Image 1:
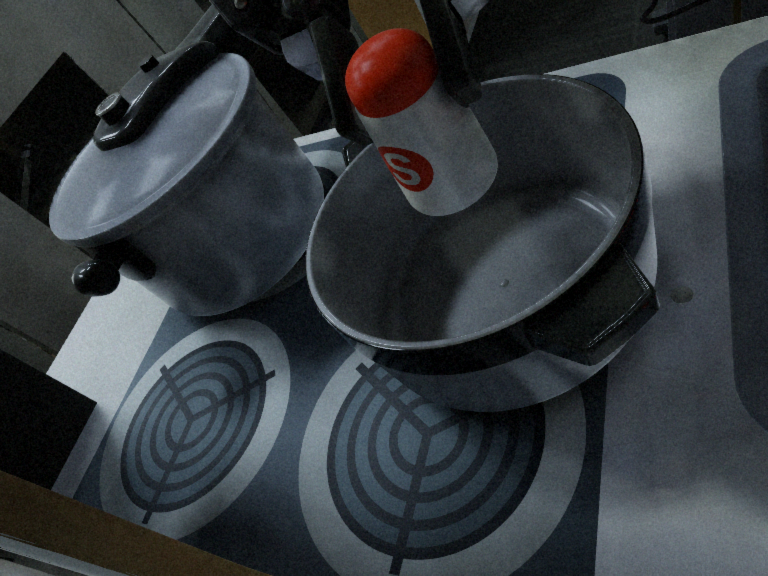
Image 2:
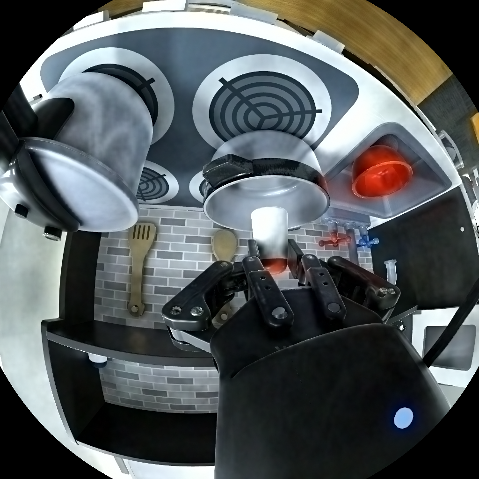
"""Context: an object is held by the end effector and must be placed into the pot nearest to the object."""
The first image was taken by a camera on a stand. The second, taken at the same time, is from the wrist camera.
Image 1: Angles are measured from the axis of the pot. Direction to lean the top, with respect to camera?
Away from the camera.
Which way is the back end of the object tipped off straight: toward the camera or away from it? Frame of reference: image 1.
The back end is tipped toward the camera.
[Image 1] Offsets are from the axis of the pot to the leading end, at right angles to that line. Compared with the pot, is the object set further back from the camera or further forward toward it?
Further back
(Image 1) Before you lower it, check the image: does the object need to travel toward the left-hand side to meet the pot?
Yes
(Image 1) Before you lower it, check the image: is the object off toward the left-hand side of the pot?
No
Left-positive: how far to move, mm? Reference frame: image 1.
2.7 mm
